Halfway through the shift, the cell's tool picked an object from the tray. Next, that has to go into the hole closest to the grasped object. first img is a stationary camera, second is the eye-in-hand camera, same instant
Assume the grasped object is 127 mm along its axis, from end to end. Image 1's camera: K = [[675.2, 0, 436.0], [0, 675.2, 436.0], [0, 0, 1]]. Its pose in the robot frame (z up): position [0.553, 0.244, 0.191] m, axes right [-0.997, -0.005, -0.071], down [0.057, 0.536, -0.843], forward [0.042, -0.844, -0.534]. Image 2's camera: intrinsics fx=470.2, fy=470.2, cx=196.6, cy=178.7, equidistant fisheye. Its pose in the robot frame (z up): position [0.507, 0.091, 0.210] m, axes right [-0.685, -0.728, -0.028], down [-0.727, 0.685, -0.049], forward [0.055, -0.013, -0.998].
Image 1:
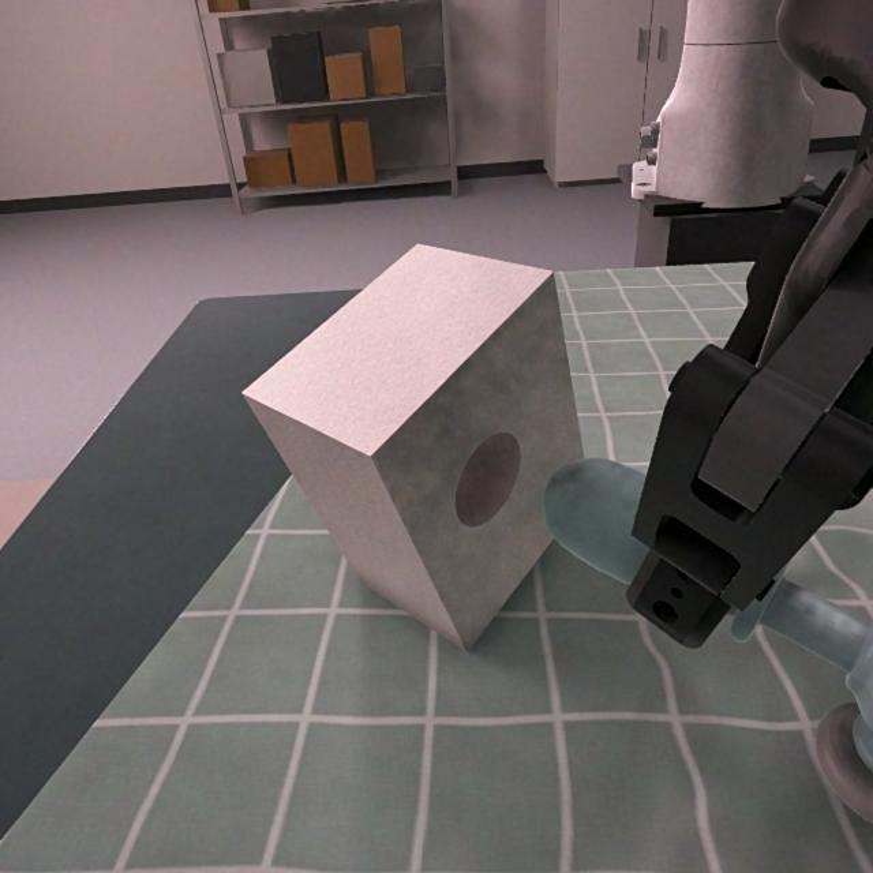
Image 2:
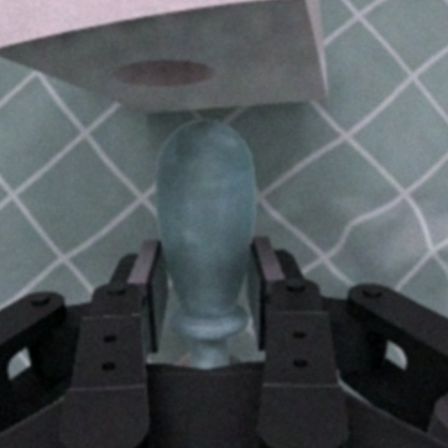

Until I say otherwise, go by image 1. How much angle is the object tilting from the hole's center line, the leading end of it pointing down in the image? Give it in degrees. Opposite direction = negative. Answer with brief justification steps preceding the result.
Leading end at [550, 483]
50 mm back along its center line: [703, 565]
If it were straight, that would be at [707, 550]
The difference has a component of 15.0 px down in the image
At about 3.71 px/mm, that's 15.0 / 3.71 = 4.0 mm
Its rear end leans asin(4.0 / 50) = 5° that way, so its leading end points up in the image
=> -5
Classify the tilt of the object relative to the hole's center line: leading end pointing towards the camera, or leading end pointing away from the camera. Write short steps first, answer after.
If it were straight, the object would be seen about 64° from end-on
It's seen about 68° from end-on
Its rear end leans 68 - 64 = 4° away from the camera, so its leading end points towards the camera
=> towards
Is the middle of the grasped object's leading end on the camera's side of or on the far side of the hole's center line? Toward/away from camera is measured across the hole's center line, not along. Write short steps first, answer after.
Image 1: leading end at [550, 483], hole at [489, 480]
Image 2: leading end at [203, 119], hole at [163, 74]
Let g be the gap along the axis, d the offset away from image 1's camera, and s the offset downward in image 1
s ≈ -6.6 mm
In image 1 it looks 17.7 mm out along the axis: 0.86 g + 0.52 d + 0.01 s = 17.7
In image 2 it looks 12.5 mm across the axis (right is positive): 0.8 d - 0.6 s = 12.5
Solving: g = 14.2 mm, d = 10.7 mm
=> far side
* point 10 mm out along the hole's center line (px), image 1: [515, 491]
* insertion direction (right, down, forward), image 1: [-0.74, -0.32, 0.60]
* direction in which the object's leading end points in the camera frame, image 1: [-0.74, -0.41, 0.53]
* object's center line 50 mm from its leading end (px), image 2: [207, 274]
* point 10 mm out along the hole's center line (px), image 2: [163, 105]
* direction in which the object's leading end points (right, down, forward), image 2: [-0.03, -1.00, -0.06]
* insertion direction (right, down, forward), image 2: [-0.02, -1.00, 0.05]
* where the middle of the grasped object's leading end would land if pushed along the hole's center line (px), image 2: [202, 75]
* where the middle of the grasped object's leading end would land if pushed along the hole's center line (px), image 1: [513, 467]
